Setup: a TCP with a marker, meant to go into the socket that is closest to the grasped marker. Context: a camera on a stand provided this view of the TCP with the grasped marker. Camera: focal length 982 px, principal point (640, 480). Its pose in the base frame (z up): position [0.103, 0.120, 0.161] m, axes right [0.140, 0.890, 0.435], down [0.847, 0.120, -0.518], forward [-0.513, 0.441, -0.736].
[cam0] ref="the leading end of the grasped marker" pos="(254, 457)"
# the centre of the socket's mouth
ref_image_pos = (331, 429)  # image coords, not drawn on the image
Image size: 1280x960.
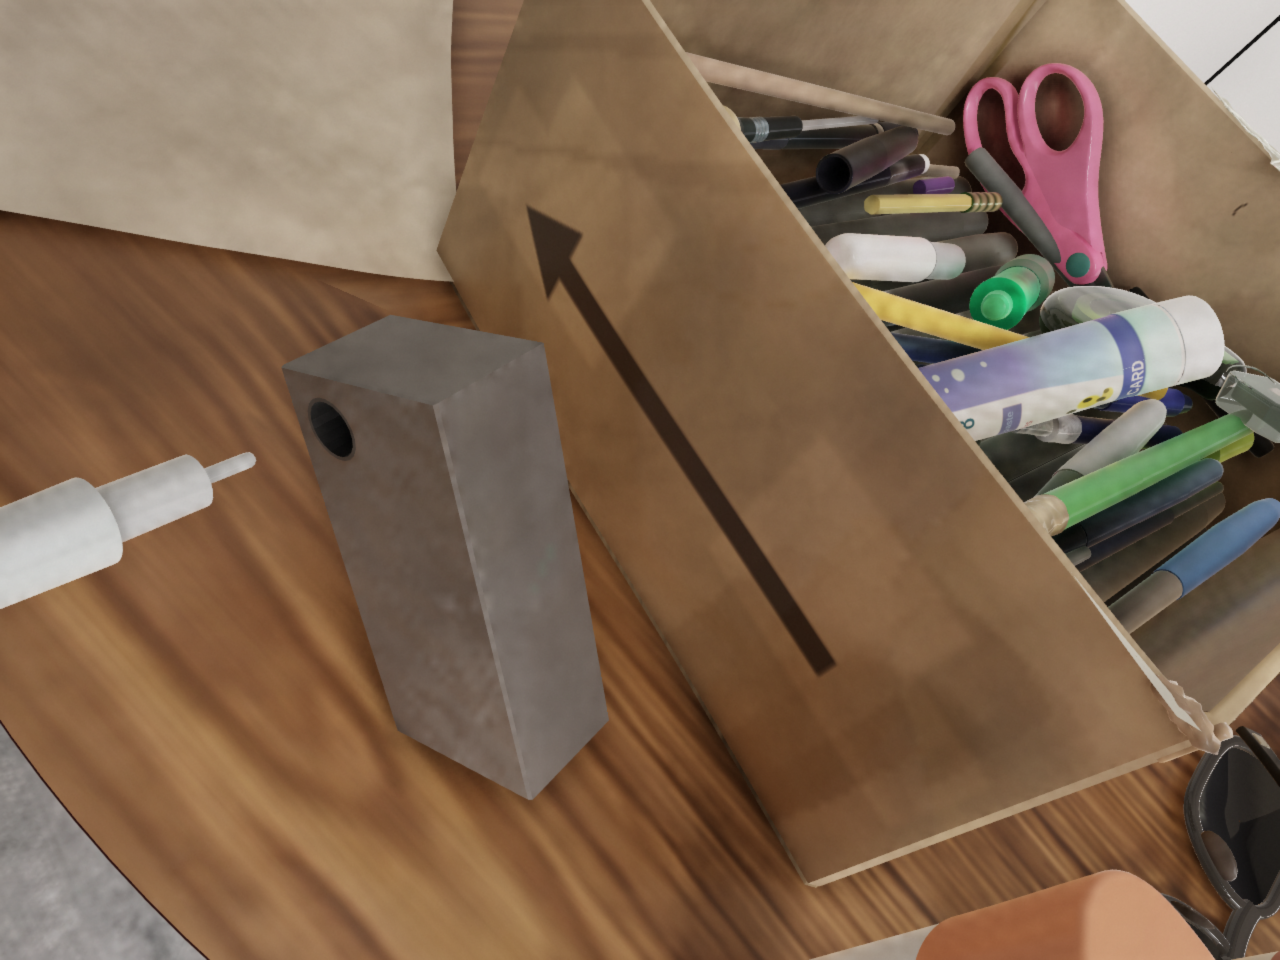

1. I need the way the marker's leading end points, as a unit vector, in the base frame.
[-0.60, 0.79, -0.10]
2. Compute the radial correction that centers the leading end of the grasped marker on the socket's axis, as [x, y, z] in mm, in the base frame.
[2.2, 1.9, 2.2]
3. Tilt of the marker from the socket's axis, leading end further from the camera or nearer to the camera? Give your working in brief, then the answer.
If it were straight, the marker would be seen about 65° from end-on
It's seen about 61° from end-on
Its back end leans 65 - 61 = 4° nearer to the camera, so its leading end points further from the camera
Final answer: Further
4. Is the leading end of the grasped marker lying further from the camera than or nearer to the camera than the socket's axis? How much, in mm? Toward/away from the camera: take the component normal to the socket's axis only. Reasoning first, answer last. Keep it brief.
Leading end at (254, 457), socket at (331, 429)
Gap along the axis ≈ 12.2 mm
Pushed straight in, it lands at (316, 424)
Its miss has a component of 9.6 px further from the camera
Scale that way ≈ 3.05 px/mm
Offset = 9.6 / 3.05 = 3.1 mm
Final answer: Further, 3.1 mm
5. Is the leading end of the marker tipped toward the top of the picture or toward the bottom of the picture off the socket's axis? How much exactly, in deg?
Down, 6 degrees
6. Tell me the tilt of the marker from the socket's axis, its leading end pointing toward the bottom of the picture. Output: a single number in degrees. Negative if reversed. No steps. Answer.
6
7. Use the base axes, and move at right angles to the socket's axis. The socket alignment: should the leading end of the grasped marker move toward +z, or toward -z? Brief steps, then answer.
Move toward the bottom of the picture ≈ 1.9 mm, along [0.70, 0.60, -0.39]
Move further from the camera ≈ -3.2 mm, along [-0.30, -0.26, -0.92]
z: 1.9 × -0.39 + -3.2 × -0.92 = 2.2 mm
Final answer: +z
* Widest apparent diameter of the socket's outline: 62 px
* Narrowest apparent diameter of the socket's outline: 30 px
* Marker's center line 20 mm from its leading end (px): (131, 506)
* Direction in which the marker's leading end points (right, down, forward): [0.58, -0.36, 0.73]
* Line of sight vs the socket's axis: 61 degrees
